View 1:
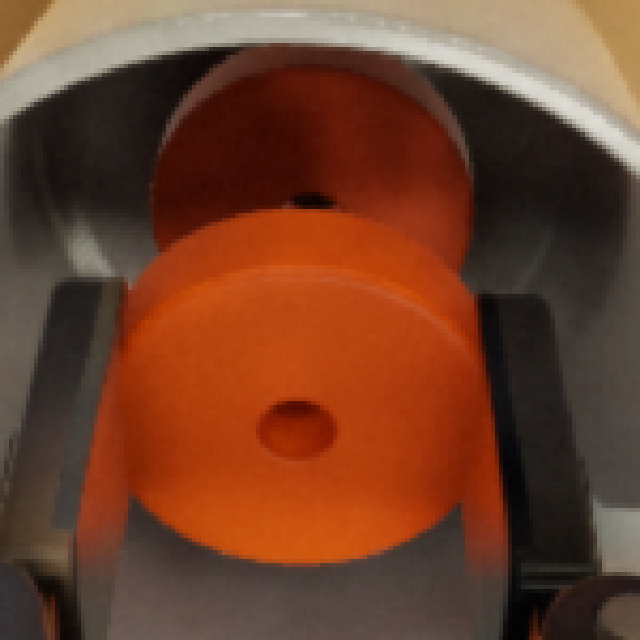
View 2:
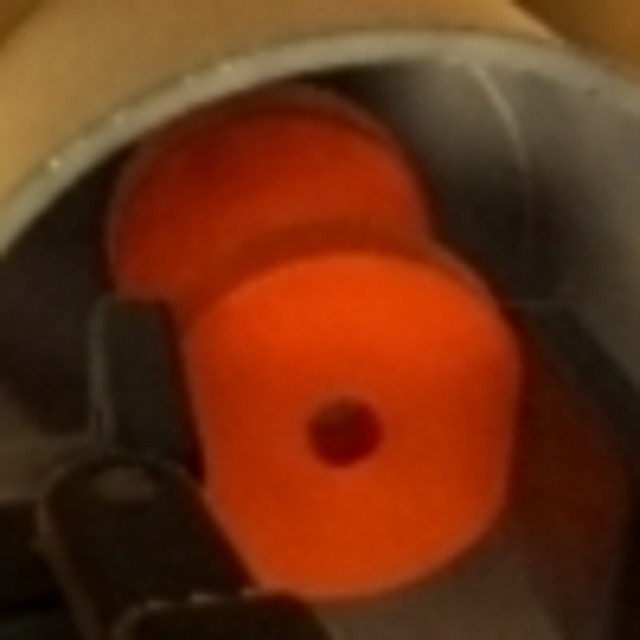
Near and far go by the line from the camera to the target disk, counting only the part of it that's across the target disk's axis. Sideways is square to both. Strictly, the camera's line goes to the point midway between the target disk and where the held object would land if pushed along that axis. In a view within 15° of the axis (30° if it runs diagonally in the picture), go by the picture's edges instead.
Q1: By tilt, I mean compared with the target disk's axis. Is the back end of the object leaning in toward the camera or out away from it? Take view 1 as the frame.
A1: away
